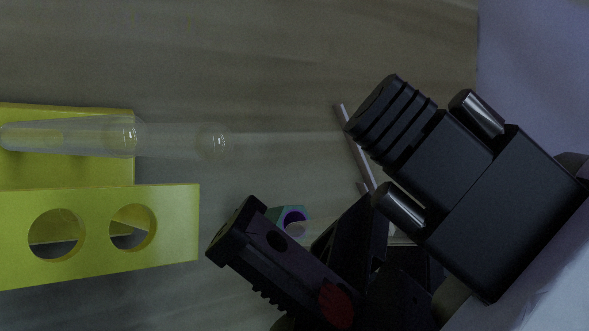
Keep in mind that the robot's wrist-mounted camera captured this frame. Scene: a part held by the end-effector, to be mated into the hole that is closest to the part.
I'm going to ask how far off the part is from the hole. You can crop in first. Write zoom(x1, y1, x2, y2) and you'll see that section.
zoom(260, 180, 360, 280)
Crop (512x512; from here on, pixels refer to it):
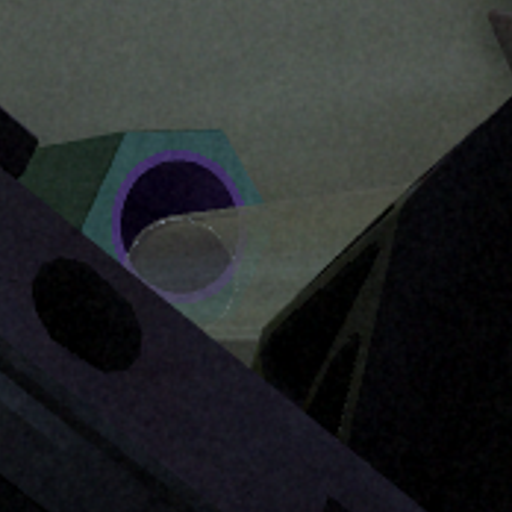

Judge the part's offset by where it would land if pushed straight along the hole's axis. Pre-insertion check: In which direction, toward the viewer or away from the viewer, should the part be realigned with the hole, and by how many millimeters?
Away from the viewer, 2 mm

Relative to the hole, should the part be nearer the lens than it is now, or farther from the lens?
Farther

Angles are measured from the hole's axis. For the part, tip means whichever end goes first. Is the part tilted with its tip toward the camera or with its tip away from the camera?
It's tilted 11° with its tip away from the camera.

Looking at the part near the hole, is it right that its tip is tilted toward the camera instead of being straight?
No
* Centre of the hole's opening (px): (180, 226)
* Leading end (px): (181, 277)
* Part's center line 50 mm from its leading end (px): (321, 267)
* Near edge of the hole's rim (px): (120, 231)
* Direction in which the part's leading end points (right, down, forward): [-0.28, 0.15, 0.95]
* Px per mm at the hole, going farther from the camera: 7.3
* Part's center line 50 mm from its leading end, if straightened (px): (402, 261)
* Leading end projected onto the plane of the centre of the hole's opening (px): (172, 278)
